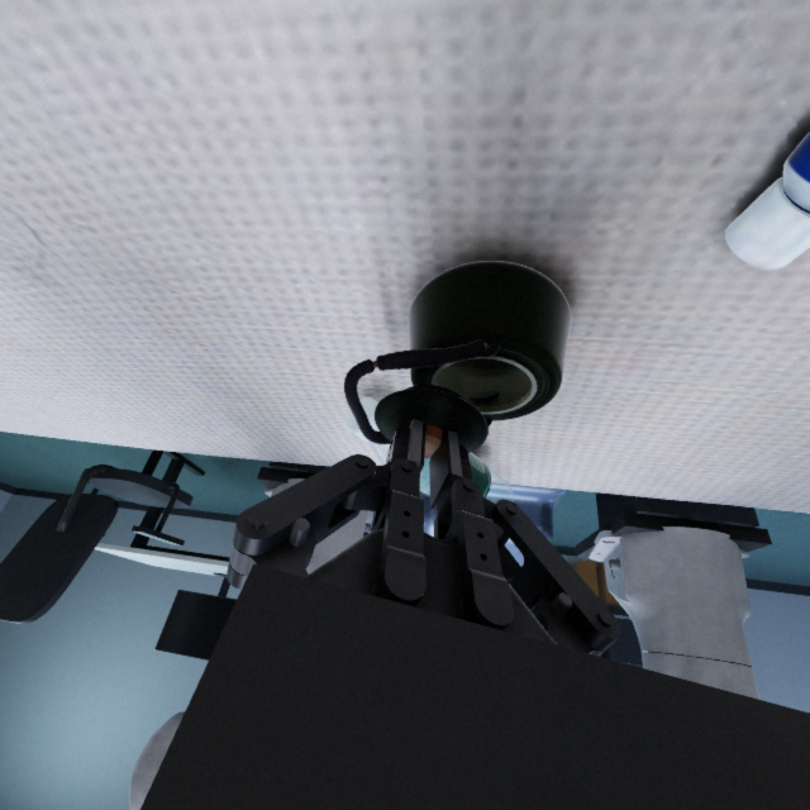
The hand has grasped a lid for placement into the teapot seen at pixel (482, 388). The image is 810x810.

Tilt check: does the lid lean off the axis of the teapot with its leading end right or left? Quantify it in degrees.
right, 3°
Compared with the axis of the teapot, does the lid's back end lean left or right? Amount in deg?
left, 3°
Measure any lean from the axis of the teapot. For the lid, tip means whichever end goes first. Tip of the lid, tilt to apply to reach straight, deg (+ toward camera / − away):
5°
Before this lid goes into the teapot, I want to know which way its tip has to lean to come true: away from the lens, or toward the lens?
Toward the lens
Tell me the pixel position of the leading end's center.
(433, 408)
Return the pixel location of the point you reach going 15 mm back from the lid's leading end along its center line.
(428, 431)
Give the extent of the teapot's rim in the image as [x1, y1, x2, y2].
[436, 358, 532, 412]
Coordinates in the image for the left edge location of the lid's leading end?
(396, 403)
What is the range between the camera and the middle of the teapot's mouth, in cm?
23.3 cm
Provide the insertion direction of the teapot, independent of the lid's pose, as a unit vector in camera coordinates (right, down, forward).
[0.15, -0.85, 0.51]
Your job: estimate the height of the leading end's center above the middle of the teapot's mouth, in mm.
17.2 mm
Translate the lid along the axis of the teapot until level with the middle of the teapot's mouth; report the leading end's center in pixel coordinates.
(436, 382)
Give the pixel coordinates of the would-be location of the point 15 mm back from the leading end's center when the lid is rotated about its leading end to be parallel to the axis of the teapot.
(430, 432)
